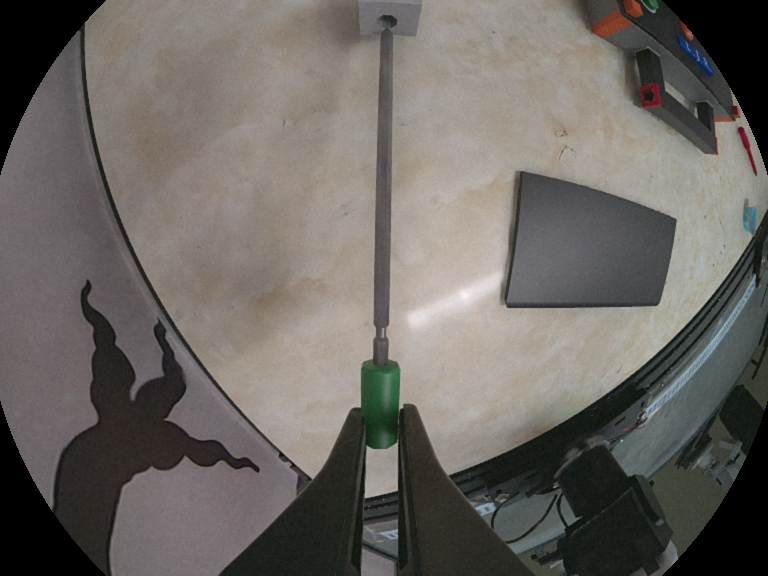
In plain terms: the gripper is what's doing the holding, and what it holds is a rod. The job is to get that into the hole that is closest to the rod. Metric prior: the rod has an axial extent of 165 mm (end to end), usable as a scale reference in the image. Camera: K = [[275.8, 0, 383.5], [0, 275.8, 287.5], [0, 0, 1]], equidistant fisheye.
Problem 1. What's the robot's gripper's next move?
Move the rod 1.8 mm to the near side. Then slide it straight in.
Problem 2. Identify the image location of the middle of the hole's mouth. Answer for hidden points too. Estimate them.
(386, 21)
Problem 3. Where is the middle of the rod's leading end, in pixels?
(386, 29)
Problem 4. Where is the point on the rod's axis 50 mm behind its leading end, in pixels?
(385, 120)
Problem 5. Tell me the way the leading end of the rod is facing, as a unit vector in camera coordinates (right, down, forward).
[0.02, -1.00, -0.08]
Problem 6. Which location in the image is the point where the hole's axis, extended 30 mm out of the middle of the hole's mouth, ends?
(385, 68)
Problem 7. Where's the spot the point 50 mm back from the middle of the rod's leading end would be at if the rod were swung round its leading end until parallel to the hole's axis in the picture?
(384, 121)
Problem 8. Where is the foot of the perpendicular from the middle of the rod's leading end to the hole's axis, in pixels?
(386, 26)
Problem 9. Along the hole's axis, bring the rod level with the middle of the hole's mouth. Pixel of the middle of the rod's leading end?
(387, 24)
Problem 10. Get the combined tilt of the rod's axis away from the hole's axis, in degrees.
1°
